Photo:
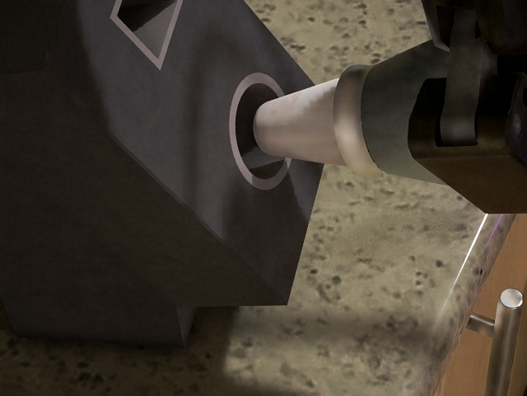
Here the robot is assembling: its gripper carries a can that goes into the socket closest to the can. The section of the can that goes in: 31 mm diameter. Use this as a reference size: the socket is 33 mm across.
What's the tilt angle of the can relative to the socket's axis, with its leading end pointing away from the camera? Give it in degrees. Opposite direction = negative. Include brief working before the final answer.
If it were straight, the can would be seen about 57° from end-on
It's seen about 58° from end-on
Its tail end leans 58 - 57 = 1° further from the camera, so its leading end points nearer to the camera
Answer: -1
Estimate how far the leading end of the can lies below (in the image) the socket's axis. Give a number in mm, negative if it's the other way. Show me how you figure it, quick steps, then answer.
Leading end at (263, 129), socket at (262, 131)
Gap along the axis ≈ 0.3 mm
Pushed straight in, it lands at (262, 129)
Its miss has a component of 2.0 px toward the top of the picture
Scale that way ≈ 2.94 px/mm
Offset = 2.0 / 2.94 = 0.7 mm
Answer: -0.7
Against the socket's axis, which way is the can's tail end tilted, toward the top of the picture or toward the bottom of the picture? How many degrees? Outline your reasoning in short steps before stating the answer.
Leading end at (263, 129)
50 mm back along its center line: (393, 118)
If it were straight, that would be at (392, 118)
The difference has a component of 0.1 px toward the top of the picture
At about 3.09 px/mm, that's 0.1 / 3.09 = 0.0 mm
Its tail end leans asin(0.0 / 50) = 0° that way
Answer: 0°
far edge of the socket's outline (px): (288, 129)
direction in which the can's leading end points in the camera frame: [-0.85, 0.05, 0.53]
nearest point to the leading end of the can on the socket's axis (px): (263, 131)
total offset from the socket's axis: 0.7 mm
